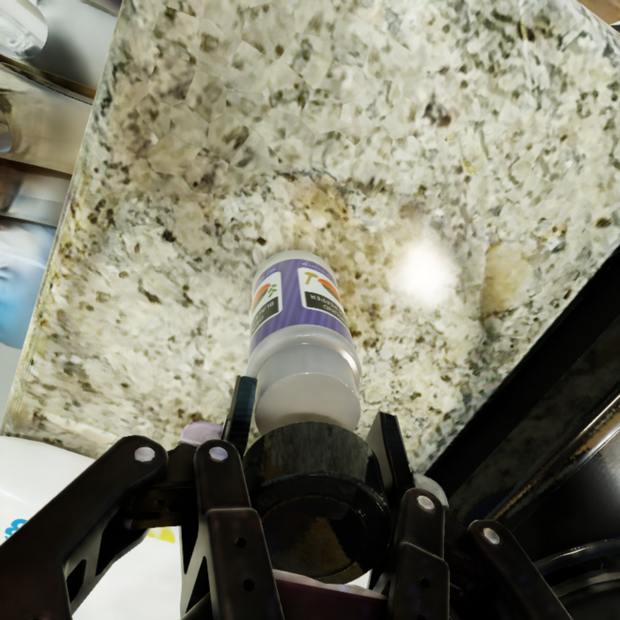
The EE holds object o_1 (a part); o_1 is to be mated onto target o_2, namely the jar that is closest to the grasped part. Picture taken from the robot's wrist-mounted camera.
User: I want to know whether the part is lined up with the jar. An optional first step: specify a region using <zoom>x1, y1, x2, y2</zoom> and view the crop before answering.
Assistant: <zoom>170, 330, 460, 620</zoom>
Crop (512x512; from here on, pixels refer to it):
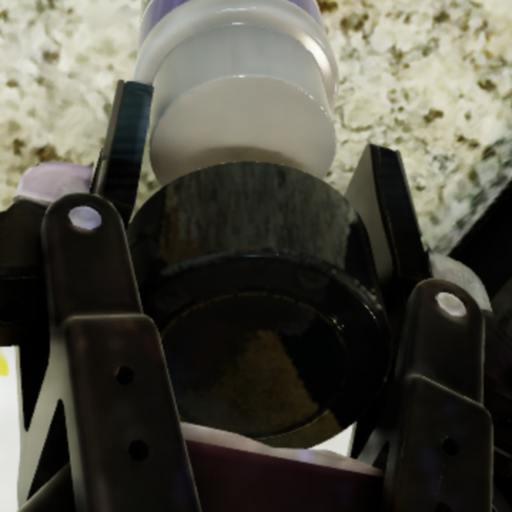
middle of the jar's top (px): (243, 151)
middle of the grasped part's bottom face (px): (246, 264)
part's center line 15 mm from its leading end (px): (248, 332)
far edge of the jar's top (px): (250, 220)
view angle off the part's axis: 43.4°
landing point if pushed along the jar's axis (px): (236, 159)
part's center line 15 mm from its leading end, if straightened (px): (253, 338)
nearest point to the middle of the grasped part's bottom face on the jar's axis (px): (254, 256)
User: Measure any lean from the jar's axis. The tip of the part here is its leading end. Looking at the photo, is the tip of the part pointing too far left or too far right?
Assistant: It's pointing too far right.
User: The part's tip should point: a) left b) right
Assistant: a
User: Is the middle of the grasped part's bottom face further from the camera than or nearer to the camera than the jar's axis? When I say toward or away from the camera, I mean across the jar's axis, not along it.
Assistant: further
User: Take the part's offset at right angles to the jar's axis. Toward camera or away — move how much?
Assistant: 2 mm toward the camera.
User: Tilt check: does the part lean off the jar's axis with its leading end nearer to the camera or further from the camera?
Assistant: further
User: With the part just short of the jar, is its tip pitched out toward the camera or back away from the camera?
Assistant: Back away from the camera
